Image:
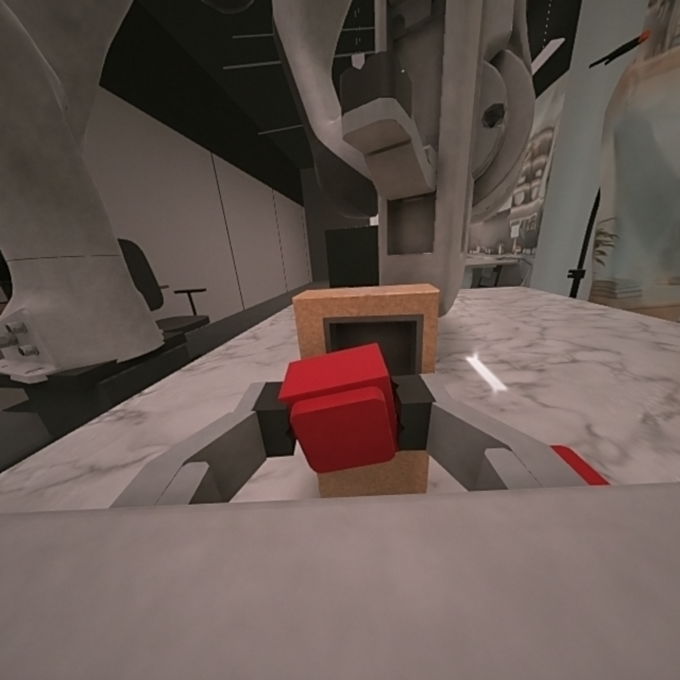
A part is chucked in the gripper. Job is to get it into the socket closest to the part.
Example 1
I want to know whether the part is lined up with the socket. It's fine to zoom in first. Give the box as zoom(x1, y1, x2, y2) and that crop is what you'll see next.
zoom(260, 290, 480, 510)
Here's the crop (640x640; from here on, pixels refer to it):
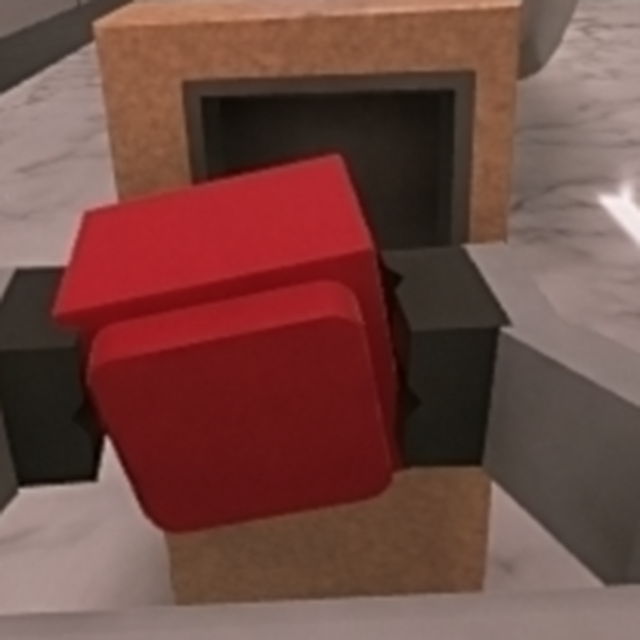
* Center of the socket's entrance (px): (327, 208)
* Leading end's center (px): (239, 284)
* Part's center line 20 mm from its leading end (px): (246, 405)
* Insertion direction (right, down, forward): [0.15, -0.34, 0.93]
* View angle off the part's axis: 38°
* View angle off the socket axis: 25°
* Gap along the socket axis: 1.31 cm
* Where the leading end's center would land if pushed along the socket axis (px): (251, 238)

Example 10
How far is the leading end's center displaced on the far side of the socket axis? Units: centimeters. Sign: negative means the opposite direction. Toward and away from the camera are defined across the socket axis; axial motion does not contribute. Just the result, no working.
+0.68

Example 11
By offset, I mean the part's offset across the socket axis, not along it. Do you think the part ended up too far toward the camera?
No

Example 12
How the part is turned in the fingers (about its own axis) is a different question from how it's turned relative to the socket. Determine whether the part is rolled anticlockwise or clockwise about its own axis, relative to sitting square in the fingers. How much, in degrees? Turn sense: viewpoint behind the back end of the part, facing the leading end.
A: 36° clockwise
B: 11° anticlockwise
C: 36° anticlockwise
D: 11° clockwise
B

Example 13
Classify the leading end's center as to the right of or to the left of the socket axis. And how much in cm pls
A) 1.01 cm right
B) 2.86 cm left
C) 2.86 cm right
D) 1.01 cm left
D

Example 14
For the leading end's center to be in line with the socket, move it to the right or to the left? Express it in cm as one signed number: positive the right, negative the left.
+1.01

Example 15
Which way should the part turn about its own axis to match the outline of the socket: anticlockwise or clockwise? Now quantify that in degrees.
Clockwise, 9°

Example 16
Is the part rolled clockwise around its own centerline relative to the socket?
No

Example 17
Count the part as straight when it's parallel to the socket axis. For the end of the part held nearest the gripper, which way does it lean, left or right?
right

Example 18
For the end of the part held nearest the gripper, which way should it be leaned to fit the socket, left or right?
left

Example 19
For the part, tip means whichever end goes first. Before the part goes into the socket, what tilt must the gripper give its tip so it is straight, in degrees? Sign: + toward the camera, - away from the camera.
-6°

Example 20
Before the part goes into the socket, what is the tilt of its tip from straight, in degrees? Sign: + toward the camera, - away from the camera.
+6°
